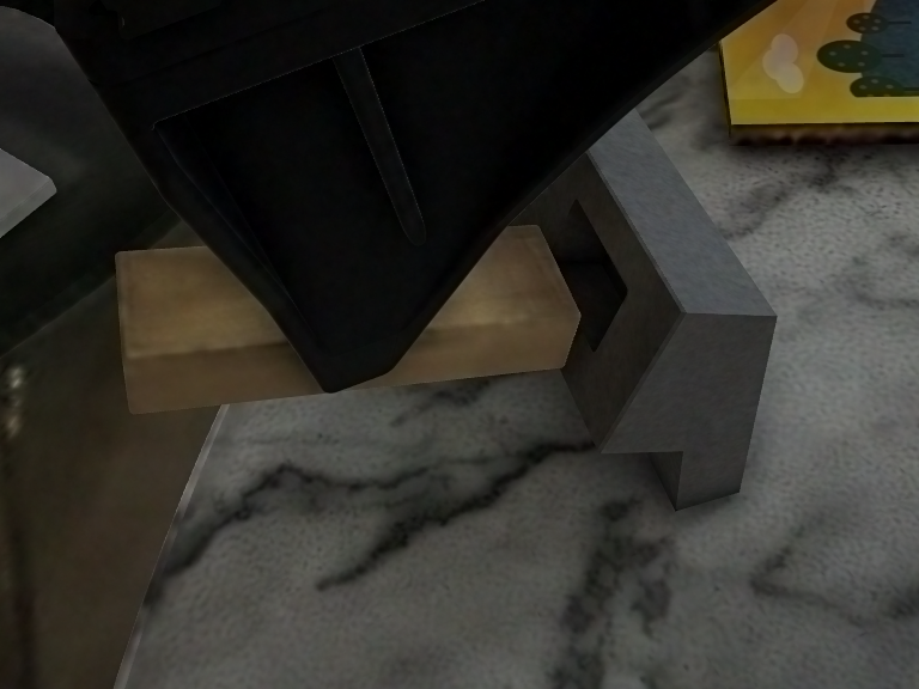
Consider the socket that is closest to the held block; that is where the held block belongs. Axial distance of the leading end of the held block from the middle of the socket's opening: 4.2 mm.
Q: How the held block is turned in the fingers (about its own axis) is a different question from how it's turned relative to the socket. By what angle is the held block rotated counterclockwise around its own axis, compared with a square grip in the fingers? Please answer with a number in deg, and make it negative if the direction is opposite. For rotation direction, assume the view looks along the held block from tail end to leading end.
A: -1
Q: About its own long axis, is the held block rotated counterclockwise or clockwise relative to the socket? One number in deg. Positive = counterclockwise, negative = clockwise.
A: -1
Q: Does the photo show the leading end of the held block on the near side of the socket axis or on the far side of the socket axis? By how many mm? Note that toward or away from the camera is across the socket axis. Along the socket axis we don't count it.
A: 4 mm to the far side
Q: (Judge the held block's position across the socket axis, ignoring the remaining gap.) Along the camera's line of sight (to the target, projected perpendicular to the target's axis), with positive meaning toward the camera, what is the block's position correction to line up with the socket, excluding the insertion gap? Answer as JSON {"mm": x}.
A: {"mm": 4}
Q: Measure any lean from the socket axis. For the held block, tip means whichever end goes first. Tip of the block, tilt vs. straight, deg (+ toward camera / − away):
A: 7°
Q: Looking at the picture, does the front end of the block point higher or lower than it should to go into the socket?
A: higher
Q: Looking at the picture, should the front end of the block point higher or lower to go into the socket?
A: lower
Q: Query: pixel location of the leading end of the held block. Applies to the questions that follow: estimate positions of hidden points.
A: (552, 294)
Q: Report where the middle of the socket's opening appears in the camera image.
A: (584, 274)
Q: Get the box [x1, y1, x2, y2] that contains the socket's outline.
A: [546, 196, 628, 354]
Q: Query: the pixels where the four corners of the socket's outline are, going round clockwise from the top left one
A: (576, 196), (628, 291), (593, 354), (546, 259)
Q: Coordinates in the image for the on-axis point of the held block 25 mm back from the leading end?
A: (421, 306)
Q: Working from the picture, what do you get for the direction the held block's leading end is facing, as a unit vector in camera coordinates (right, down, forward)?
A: [0.95, -0.09, 0.29]
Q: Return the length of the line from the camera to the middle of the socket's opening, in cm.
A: 18.6 cm
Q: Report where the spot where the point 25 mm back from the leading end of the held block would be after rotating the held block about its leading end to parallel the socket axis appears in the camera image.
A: (426, 289)
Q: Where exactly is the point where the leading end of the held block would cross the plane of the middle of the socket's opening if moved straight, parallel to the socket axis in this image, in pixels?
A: (571, 295)
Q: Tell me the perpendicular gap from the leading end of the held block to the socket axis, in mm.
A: 6
